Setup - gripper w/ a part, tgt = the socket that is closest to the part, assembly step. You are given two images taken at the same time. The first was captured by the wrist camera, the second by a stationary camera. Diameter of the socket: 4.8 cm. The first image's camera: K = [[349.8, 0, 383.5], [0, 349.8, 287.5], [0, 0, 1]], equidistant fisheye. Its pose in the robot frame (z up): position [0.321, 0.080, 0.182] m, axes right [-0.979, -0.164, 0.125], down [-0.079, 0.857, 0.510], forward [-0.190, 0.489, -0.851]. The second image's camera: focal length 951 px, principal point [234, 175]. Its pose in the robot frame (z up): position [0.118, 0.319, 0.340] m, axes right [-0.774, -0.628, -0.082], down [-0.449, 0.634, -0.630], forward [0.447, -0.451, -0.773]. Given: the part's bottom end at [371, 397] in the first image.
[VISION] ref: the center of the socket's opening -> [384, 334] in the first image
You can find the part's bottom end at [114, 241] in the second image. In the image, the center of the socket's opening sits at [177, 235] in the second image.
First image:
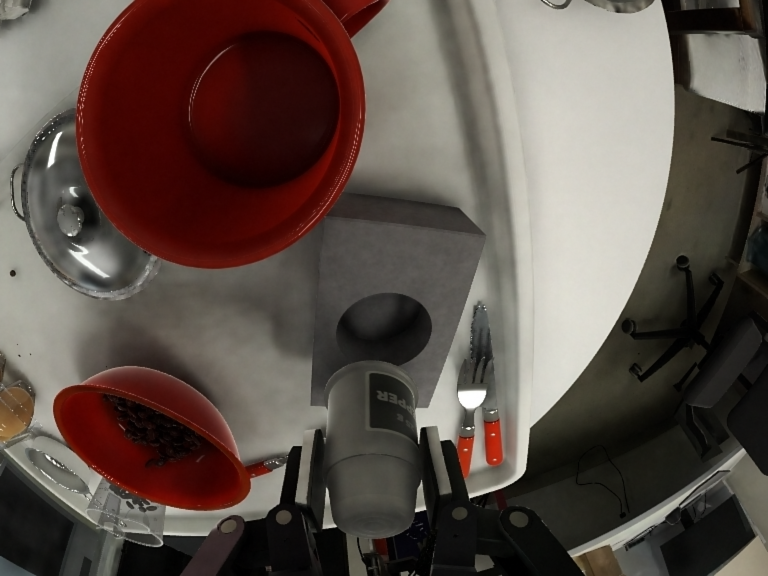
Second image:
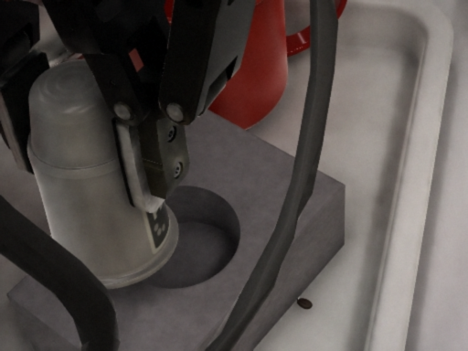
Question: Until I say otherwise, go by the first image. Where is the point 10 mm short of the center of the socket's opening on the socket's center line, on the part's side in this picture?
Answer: [387, 347]

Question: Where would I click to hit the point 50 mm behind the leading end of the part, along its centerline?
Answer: [372, 480]

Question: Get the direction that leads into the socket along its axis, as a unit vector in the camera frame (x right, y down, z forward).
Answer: [-0.12, -0.51, 0.85]

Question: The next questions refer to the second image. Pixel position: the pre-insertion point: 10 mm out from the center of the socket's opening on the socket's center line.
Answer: [174, 219]

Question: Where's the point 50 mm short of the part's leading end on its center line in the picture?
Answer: [86, 133]

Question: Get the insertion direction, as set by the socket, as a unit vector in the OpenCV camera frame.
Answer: [0.08, 0.63, 0.77]

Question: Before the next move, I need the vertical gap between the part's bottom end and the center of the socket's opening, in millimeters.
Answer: 19.9 mm

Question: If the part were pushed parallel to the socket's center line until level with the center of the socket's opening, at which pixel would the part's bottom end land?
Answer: [124, 272]

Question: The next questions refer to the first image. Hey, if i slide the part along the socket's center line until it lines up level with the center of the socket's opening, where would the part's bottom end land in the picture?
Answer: [367, 369]

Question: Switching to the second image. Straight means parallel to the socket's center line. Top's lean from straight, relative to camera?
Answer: 8° away from the camera.

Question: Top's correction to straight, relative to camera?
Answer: 8° toward the camera.

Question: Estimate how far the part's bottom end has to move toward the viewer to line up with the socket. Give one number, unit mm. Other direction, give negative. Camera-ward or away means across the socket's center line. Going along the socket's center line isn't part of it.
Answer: -10.2

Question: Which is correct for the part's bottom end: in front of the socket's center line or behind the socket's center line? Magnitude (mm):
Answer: in front, 10.2 mm

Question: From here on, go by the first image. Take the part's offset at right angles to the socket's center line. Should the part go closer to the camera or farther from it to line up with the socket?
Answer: Closer

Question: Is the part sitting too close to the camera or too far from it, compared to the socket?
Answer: Too far

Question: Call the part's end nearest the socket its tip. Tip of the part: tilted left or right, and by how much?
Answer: Right by 4°

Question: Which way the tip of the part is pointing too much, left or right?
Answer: It points too much to the right.

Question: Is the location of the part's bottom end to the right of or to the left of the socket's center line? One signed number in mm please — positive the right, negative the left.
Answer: -11.5

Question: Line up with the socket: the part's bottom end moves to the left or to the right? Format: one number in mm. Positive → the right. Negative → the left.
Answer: 11.5
